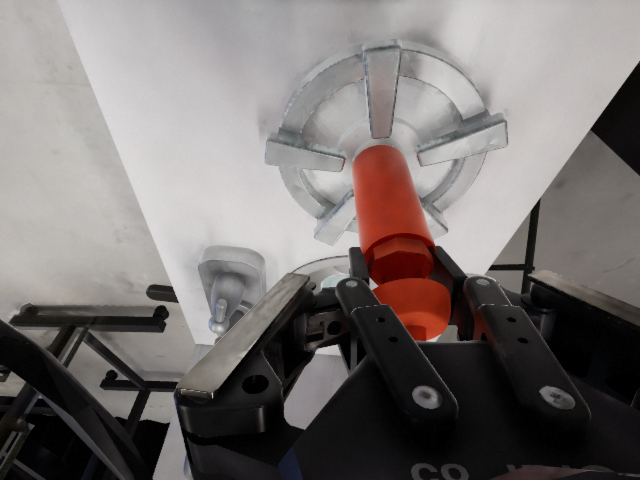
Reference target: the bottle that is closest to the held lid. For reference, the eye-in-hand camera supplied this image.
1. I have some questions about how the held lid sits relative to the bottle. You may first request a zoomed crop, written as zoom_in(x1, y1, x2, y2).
zoom_in(340, 220, 470, 350)
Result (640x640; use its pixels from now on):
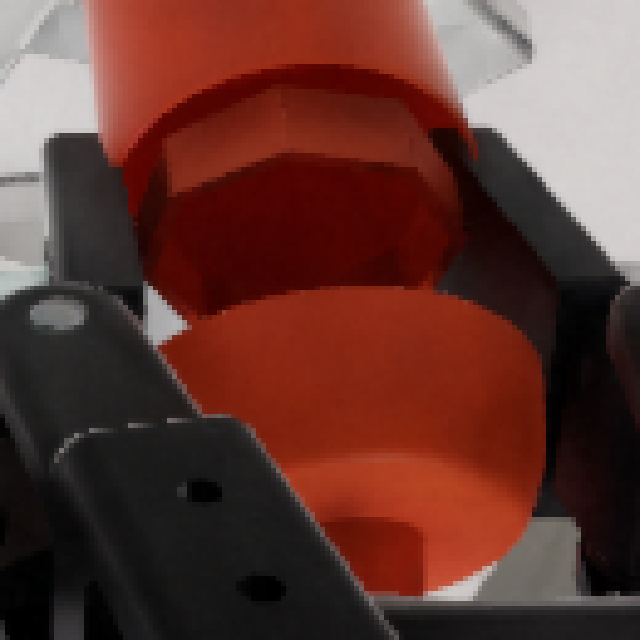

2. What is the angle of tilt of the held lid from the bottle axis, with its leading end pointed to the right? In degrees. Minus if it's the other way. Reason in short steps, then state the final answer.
Leading end at (322, 399)
10 mm back along its center line: (340, 508)
If it were straight, that would be at (338, 504)
The difference has a component of 1.5 px to the right
At about 12.71 px/mm, that's 1.5 / 12.71 = 0.1 mm
Its tail end leans asin(0.1 / 10) = 1° that way, so its leading end points to the left
So: -1

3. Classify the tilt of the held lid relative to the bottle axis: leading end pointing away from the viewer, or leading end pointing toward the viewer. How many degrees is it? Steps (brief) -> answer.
If it were straight, the held lid would be seen about 57° from end-on
It's seen about 61° from end-on
Its tail end leans 61 - 57 = 4° away from the viewer, so its leading end points toward the viewer
So: Toward, 4°

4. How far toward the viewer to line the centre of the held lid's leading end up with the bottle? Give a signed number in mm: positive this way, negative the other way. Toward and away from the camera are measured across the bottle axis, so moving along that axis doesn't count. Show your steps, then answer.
Leading end at (322, 399), bottle at (300, 256)
Gap along the axis ≈ 15.6 mm
Pushed straight on, it lands at (300, 254)
Its miss has a component of 1.8 px toward the viewer
Scale that way ≈ 6.73 px/mm
Offset = 1.8 / 6.73 = 0.3 mm
So: -0.3
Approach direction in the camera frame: [0.05, -0.72, 0.69]
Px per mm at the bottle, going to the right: 11.2
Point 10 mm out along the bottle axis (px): (314, 346)
